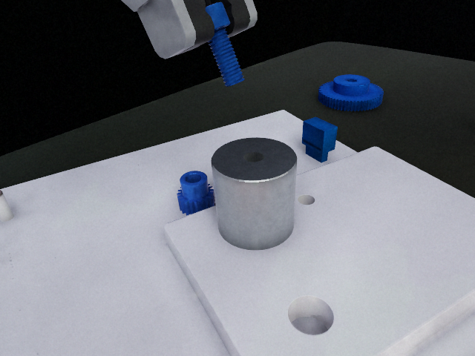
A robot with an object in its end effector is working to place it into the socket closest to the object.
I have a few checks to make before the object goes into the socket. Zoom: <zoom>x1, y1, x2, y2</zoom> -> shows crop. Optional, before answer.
<zoom>120, 30, 310, 220</zoom>
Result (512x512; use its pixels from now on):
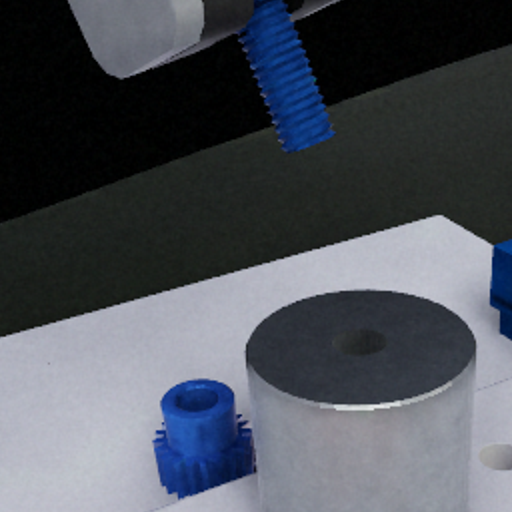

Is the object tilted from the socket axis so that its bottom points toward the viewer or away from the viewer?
Toward

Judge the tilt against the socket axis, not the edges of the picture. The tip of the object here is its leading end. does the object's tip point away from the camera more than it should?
no

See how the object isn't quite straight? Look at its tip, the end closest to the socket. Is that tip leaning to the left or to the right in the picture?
Right

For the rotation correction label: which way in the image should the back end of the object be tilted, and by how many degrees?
Right, 19°

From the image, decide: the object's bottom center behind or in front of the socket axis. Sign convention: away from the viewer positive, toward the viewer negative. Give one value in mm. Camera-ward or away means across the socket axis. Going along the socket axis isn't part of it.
-5

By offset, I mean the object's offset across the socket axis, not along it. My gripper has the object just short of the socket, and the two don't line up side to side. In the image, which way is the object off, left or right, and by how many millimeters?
Left, 6 mm

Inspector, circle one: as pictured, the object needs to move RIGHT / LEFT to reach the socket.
Right
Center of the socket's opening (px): [360, 342]
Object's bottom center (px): [309, 144]
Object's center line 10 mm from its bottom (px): [282, 76]
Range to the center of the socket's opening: 16.4 cm
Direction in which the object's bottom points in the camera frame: [0.38, 0.87, 0.33]

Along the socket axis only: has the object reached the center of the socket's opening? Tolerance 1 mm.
No
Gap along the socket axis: 36 mm
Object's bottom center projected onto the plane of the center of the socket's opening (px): [321, 360]
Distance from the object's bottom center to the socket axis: 8 mm
